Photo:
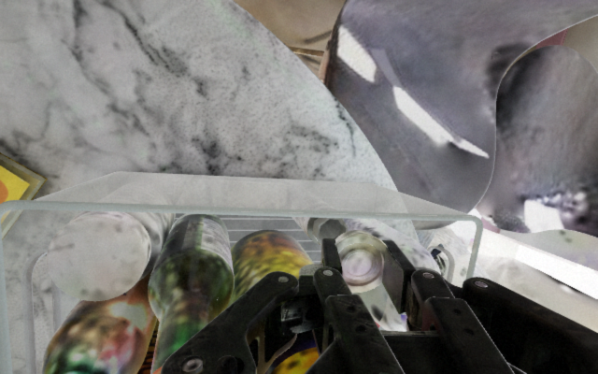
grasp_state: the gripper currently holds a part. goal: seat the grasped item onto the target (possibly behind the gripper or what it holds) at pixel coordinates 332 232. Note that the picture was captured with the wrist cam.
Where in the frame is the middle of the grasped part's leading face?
(354, 252)

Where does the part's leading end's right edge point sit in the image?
(379, 253)

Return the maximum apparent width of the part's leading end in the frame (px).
51

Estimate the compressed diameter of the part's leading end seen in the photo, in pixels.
43

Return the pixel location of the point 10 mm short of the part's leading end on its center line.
(357, 262)

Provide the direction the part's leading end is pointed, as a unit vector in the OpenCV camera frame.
[0.00, -0.32, 0.95]

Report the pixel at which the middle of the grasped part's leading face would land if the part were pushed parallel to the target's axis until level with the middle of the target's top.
(331, 231)

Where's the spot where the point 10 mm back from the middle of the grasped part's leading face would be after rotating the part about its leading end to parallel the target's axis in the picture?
(362, 259)

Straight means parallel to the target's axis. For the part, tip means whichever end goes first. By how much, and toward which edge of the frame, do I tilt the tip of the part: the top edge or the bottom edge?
8° toward the bottom edge

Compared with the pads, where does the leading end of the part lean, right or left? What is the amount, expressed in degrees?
0 deg

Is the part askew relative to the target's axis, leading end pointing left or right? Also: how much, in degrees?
15 deg right

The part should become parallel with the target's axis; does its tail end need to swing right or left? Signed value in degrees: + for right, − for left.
+15

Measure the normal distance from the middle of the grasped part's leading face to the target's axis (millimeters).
1
